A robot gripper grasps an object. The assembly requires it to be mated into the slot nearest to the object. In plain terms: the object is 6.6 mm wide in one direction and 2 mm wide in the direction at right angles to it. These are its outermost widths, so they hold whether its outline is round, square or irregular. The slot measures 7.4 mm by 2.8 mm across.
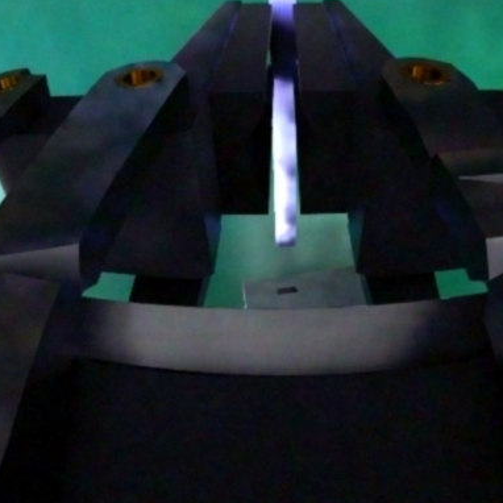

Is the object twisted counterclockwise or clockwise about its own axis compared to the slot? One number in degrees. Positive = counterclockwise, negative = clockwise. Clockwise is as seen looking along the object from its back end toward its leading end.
-10

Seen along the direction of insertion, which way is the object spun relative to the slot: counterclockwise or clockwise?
It's spun clockwise.

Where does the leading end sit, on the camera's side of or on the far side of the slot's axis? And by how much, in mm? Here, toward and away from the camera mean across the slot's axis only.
1.8 mm to the far side

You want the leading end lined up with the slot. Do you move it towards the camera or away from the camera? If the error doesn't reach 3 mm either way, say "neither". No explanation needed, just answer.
neither

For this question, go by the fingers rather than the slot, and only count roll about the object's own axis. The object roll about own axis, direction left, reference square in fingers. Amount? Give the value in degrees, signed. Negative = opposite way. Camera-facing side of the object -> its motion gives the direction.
0

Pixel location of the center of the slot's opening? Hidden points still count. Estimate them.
[287, 290]

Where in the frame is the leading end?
[285, 244]

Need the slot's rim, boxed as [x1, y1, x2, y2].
[276, 286, 297, 294]

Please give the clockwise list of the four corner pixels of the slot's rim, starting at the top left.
[276, 289], [296, 286], [297, 291], [278, 294]

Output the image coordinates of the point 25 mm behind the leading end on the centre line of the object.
[285, 187]

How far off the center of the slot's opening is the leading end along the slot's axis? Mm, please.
23.2 mm

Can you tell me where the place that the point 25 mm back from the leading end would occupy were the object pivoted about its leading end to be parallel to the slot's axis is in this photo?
[285, 187]

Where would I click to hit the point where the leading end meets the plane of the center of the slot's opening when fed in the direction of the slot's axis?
[285, 286]
